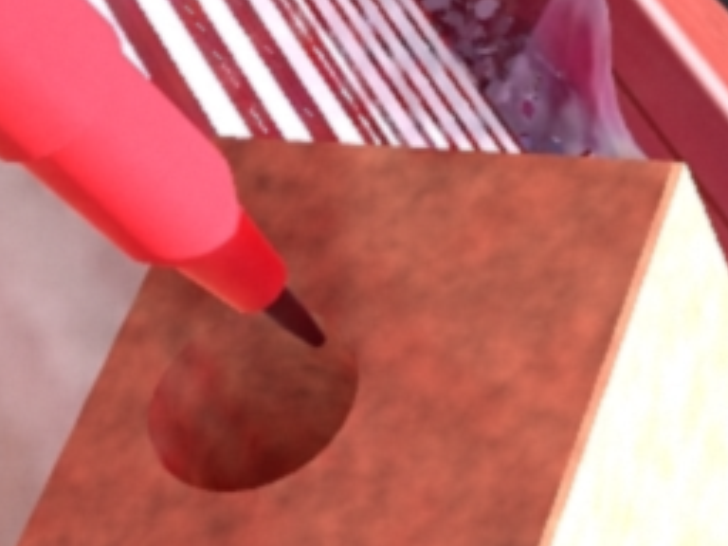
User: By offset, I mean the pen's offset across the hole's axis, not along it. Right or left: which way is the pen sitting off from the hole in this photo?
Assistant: right
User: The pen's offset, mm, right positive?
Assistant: 6.0 mm
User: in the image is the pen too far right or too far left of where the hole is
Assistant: too far right
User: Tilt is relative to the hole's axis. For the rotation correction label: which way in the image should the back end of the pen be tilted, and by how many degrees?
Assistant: Right, 12°
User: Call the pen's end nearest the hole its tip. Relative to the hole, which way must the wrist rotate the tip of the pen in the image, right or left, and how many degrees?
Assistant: Left, 12 degrees
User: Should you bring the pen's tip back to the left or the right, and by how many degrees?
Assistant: The left, 12°
